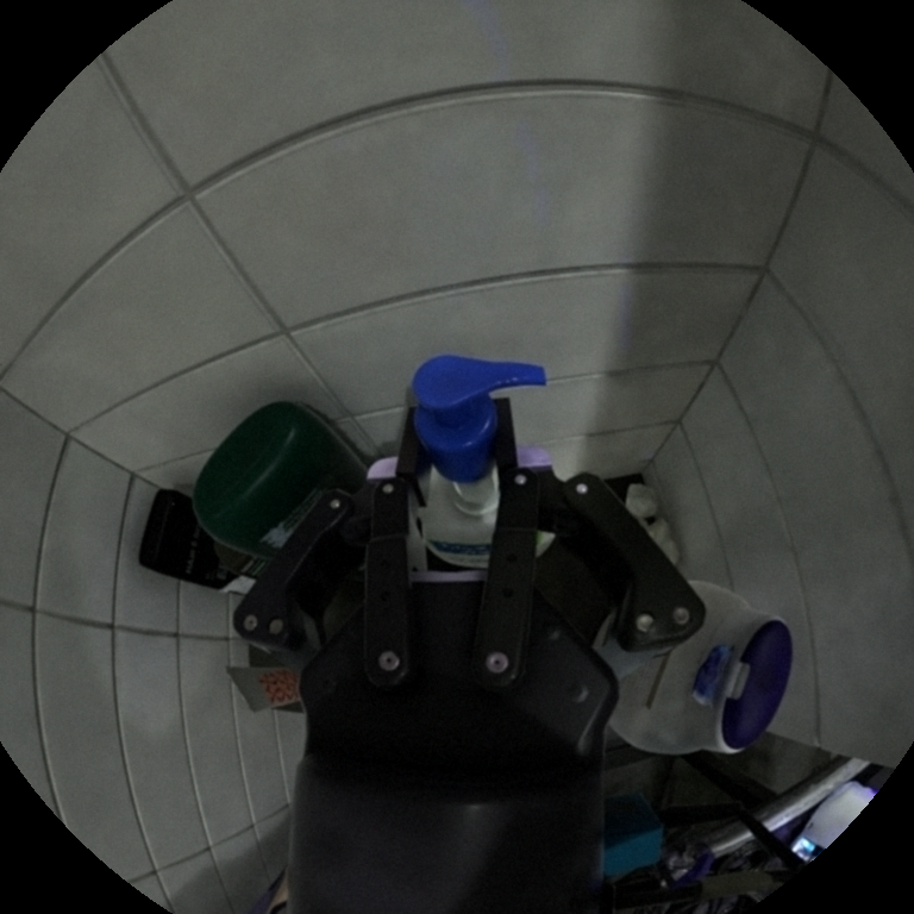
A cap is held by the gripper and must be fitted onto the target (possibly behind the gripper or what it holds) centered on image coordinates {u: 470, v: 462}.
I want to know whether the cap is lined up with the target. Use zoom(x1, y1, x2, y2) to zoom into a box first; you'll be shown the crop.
zoom(380, 340, 560, 520)
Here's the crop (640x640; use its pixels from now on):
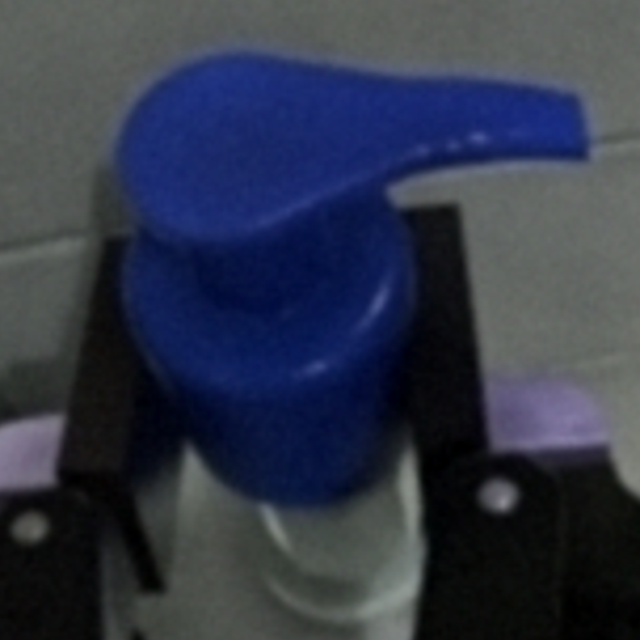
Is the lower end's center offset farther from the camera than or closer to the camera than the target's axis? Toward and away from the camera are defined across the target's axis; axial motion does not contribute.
Closer
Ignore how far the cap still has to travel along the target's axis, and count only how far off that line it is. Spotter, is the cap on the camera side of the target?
Yes
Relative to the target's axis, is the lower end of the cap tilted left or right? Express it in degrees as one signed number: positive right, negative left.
-1
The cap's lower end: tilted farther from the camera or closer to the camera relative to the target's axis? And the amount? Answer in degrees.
1° farther
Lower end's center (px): [302, 390]
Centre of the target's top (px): [321, 436]
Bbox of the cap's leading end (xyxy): [181, 278, 427, 510]
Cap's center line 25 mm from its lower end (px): [271, 286]
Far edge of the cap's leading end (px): [268, 285]
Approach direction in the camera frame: [0.16, 0.42, 0.89]
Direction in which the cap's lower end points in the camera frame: [0.15, 0.41, 0.90]
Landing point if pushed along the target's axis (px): [329, 469]
